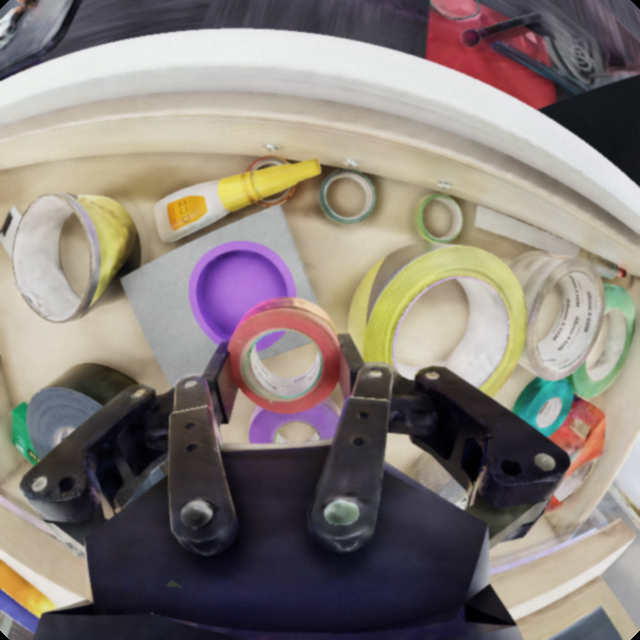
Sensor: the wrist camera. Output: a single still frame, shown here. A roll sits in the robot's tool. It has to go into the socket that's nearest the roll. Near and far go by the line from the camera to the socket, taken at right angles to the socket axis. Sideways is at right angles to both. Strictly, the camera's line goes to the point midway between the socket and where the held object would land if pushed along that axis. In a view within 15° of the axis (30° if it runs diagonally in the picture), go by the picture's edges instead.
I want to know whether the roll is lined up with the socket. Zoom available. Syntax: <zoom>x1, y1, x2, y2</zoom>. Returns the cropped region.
<zoom>130, 180, 440, 490</zoom>
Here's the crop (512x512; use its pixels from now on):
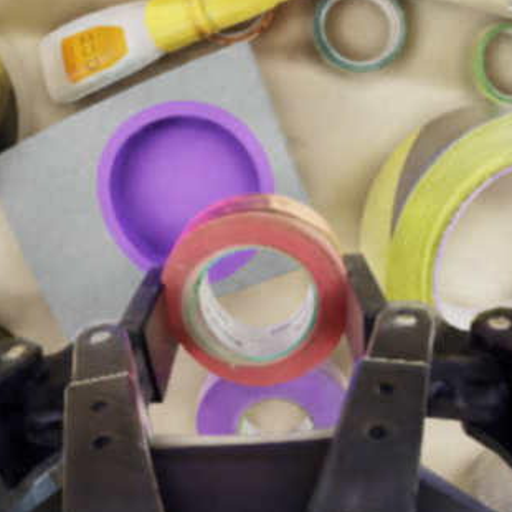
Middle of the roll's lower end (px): (258, 278)
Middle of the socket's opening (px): (182, 196)
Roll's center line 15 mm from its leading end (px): (257, 303)
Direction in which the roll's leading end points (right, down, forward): [-0.08, -0.34, 0.94]
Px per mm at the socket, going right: 2.8
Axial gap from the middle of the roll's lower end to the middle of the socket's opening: 33.5 mm
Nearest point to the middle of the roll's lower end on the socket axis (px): (160, 221)
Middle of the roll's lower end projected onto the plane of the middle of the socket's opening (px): (262, 244)

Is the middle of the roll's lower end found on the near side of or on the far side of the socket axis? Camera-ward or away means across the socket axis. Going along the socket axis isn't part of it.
Far side

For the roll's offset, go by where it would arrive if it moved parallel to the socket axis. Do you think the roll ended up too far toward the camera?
No

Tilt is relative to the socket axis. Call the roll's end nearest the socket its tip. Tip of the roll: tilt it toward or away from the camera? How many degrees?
Away, 3°

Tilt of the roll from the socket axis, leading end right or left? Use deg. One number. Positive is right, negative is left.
-3
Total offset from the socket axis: 32.8 mm
